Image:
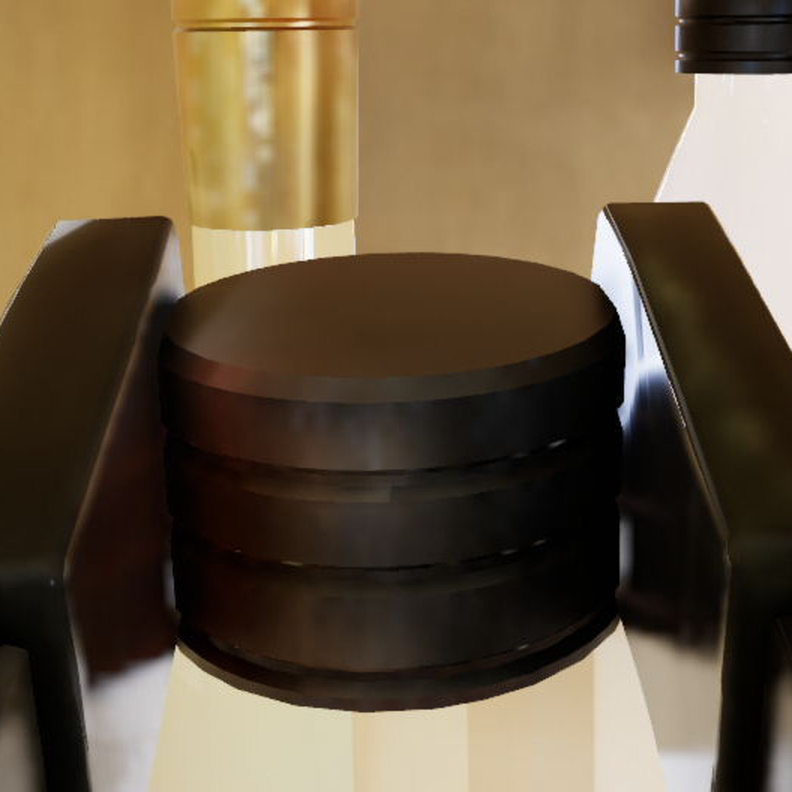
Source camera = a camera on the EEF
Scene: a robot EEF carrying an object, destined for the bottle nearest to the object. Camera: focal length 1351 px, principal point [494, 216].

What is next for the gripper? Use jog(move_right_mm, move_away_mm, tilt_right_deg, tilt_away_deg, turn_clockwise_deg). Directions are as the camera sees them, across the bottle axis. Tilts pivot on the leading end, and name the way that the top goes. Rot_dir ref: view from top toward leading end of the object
jog(9.2, 0.0, 0, 4, 0)
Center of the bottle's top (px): [541, 660]
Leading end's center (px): [399, 585]
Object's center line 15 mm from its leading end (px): [393, 364]
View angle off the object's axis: 63°
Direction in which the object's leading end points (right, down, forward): [0.01, 0.98, 0.21]
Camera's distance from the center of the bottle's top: 9.3 cm
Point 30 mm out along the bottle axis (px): [537, 207]
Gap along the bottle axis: 5.4 mm
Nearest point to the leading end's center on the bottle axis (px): [541, 581]
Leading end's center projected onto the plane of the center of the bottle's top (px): [401, 663]
